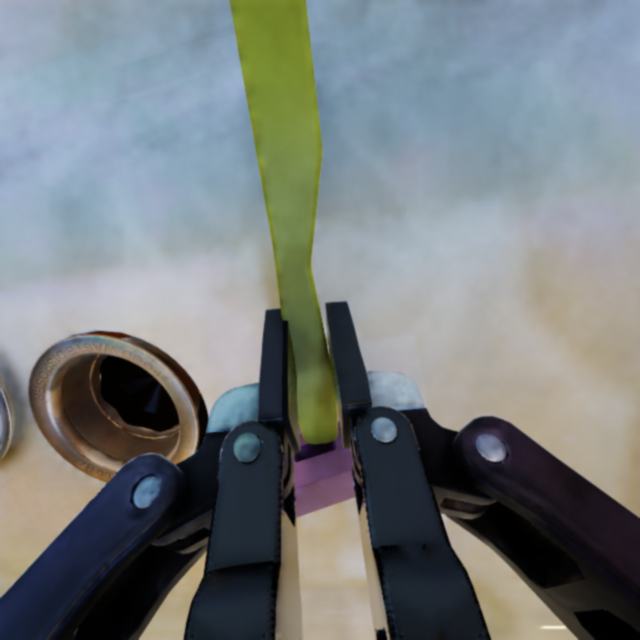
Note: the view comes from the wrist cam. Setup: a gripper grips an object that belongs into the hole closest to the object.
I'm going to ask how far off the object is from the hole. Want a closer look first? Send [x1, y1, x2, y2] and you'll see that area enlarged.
[240, 330, 410, 500]
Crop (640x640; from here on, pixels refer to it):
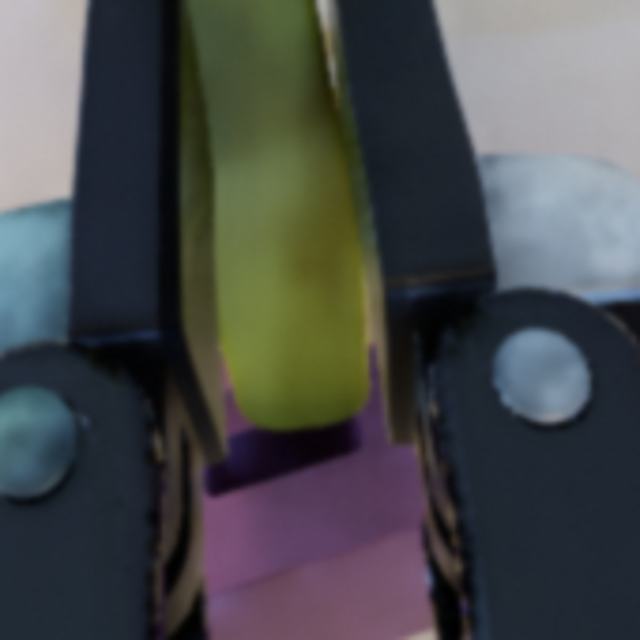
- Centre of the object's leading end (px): [306, 419]
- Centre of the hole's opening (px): [279, 447]
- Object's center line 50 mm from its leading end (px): [256, 72]
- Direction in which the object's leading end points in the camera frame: [0.09, 0.82, 0.56]
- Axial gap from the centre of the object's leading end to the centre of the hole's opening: 6 mm
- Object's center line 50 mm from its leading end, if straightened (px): [254, 97]
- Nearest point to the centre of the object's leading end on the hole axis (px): [274, 421]
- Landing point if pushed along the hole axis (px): [311, 446]
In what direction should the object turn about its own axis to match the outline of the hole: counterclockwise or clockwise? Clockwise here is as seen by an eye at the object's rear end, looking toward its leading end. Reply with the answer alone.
Counterclockwise
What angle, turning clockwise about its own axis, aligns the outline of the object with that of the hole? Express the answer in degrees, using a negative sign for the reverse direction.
-11
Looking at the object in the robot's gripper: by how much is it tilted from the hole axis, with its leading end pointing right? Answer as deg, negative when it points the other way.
-1
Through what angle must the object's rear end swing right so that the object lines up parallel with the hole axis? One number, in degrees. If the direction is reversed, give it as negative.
-1
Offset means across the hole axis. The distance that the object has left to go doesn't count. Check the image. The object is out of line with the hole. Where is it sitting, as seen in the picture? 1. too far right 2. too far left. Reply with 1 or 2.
1
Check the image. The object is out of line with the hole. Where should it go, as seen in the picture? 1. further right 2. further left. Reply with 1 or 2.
2
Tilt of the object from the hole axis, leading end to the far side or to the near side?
Near side
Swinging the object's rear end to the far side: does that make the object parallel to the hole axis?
No
